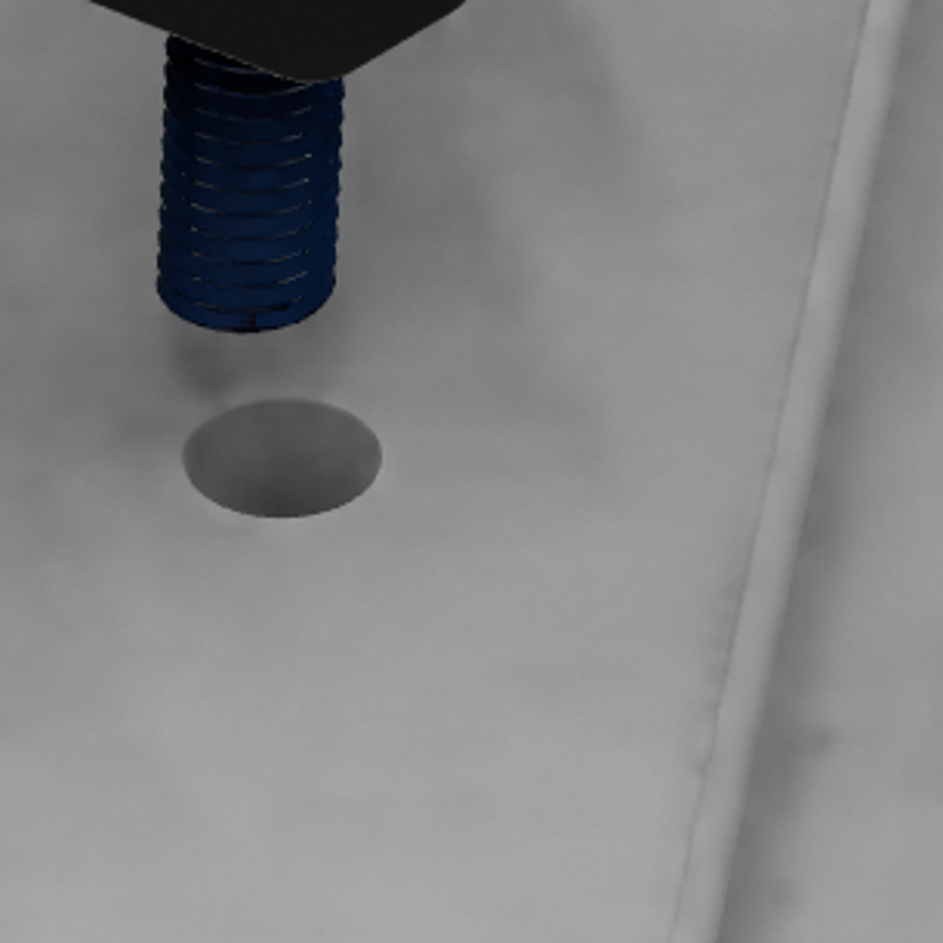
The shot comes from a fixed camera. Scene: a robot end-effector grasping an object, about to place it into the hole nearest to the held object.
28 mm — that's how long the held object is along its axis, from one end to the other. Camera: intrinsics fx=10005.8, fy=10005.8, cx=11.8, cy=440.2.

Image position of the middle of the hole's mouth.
(282, 455)
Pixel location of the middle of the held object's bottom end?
(245, 287)
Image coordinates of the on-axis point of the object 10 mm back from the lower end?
(253, 103)
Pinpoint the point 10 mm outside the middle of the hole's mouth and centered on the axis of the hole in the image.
(280, 279)
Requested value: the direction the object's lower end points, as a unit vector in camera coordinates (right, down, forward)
[-0.02, 0.82, 0.57]
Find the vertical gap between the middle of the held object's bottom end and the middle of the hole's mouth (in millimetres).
7.0
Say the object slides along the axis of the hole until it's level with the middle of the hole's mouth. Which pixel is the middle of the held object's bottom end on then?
(246, 409)
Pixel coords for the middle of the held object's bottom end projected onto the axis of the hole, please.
(281, 332)
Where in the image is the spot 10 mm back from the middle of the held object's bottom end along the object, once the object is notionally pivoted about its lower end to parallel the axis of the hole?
(243, 109)
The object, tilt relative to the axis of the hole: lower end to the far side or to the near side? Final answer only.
near side
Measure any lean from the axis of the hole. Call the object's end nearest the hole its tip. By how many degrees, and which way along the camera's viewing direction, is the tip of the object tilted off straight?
2.8° toward the camera
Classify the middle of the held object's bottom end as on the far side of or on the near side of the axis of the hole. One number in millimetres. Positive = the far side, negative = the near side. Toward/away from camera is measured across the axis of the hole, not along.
3.4
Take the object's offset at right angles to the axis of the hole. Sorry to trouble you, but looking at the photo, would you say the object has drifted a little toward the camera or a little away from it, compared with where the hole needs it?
away
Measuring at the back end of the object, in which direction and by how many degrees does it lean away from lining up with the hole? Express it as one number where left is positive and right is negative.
-2.6°
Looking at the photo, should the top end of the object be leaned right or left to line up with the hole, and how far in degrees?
Left, 2.6°
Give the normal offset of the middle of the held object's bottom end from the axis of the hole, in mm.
3.8
